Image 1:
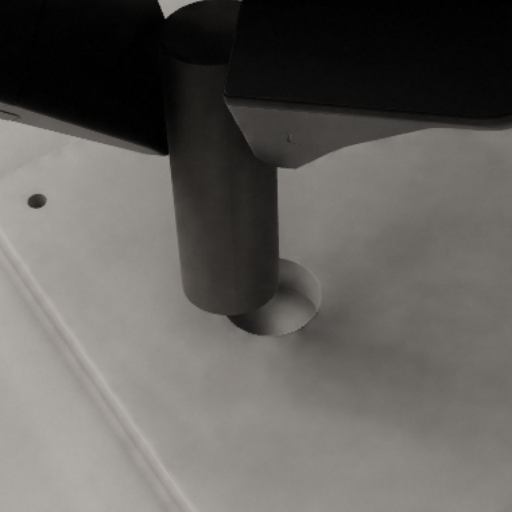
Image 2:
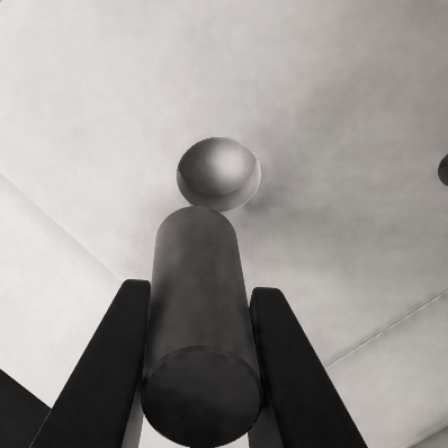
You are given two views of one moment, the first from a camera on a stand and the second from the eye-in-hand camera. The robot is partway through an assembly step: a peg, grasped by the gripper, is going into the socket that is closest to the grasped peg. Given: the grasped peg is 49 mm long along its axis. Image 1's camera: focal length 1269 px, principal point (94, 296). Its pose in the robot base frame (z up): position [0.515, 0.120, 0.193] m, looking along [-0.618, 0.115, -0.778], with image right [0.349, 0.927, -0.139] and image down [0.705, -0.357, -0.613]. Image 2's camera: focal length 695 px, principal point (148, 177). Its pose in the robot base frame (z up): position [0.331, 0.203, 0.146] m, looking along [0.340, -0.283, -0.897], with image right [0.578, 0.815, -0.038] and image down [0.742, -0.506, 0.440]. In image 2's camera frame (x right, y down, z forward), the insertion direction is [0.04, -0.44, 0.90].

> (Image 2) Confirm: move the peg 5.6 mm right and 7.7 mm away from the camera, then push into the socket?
No. That move goes the wrong way. Swing the peg's tail end 7° away from the camera, pivoting on its leading end. Move the peg 5.6 mm right and 7.7 mm toward the camera. Then guide it straight in.
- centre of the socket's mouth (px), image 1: (270, 295)
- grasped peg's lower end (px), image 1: (230, 282)
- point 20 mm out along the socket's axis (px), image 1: (266, 220)
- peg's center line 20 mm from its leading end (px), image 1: (225, 189)
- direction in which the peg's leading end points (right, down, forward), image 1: [0.12, 0.70, 0.70]
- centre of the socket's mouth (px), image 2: (218, 175)
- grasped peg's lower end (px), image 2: (196, 242)
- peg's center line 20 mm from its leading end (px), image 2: (197, 292)
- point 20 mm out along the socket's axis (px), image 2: (224, 224)
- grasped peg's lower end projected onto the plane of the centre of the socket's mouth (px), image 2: (194, 210)
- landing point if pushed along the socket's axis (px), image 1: (234, 329)
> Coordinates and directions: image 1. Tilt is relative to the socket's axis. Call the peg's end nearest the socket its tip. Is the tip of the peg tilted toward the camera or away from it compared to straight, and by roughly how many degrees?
Toward the camera, 7°
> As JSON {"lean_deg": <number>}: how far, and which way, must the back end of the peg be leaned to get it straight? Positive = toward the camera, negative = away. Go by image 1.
{"lean_deg": 7}
